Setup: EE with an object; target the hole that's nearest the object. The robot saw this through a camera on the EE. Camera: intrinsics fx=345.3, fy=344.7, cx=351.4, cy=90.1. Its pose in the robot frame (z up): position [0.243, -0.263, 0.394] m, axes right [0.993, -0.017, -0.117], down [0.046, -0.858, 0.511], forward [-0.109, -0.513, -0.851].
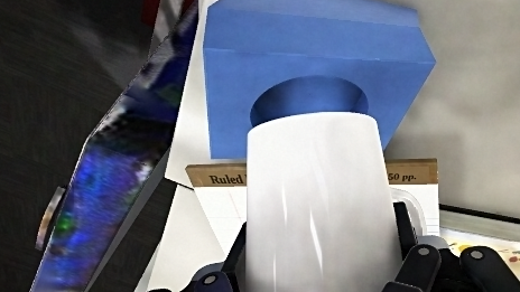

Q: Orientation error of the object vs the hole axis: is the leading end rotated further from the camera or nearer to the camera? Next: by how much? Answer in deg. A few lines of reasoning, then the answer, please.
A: If it were straight, the object would be seen about 56° from end-on
It's seen about 77° from end-on
Its back end leans 77 - 56 = 21° further from the camera, so its leading end points nearer to the camera
Final answer: Nearer, 21°
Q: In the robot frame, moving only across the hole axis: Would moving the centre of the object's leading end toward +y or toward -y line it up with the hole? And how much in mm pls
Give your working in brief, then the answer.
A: Move to the right ≈ -0.1 mm, along [0.96, 0.04, -0.29]
Move further from the camera ≈ 16.0 mm, along [-0.06, -0.94, -0.32]
y: -0.1 × 0.04 + 16.0 × -0.94 = -15.0 mm
Final answer: -y, 15.0 mm
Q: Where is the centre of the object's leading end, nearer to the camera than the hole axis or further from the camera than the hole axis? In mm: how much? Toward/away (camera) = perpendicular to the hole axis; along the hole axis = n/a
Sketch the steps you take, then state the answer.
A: Leading end at (313, 129), hole at (311, 115)
Gap along the axis ≈ 21.1 mm
Pushed straight in, it lands at (309, 98)
Its miss has a component of 17.0 px nearer to the camera
Scale that way ≈ 1.07 px/mm
Offset = 17.0 / 1.07 = 15.9 mm
Final answer: Nearer, 15.9 mm
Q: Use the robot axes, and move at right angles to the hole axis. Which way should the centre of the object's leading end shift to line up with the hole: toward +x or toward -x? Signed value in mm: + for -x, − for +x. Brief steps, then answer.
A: Move to the right ≈ -0.1 mm, along [0.96, 0.04, -0.29]
Move further from the camera ≈ 16.0 mm, along [-0.06, -0.94, -0.32]
x: -0.1 × 0.96 + 16.0 × -0.06 = -1.1 mm
Final answer: 1.1
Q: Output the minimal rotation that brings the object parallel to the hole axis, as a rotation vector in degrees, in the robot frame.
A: [-20, 2, 7]
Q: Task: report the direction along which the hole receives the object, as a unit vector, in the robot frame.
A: [-0.29, 0.33, -0.90]
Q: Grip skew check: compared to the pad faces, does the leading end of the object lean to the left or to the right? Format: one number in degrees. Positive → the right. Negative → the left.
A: 0
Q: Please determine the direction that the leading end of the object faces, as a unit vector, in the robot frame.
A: [-0.20, 0.64, -0.74]
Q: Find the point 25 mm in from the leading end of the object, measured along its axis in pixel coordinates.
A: (318, 178)
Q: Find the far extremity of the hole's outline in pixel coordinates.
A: (315, 145)
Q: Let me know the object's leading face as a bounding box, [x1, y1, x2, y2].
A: [247, 111, 375, 143]
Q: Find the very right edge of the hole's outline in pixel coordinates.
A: (368, 107)
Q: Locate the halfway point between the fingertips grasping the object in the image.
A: (328, 219)
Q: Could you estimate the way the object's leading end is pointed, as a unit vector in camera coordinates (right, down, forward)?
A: [-0.13, -0.94, 0.32]
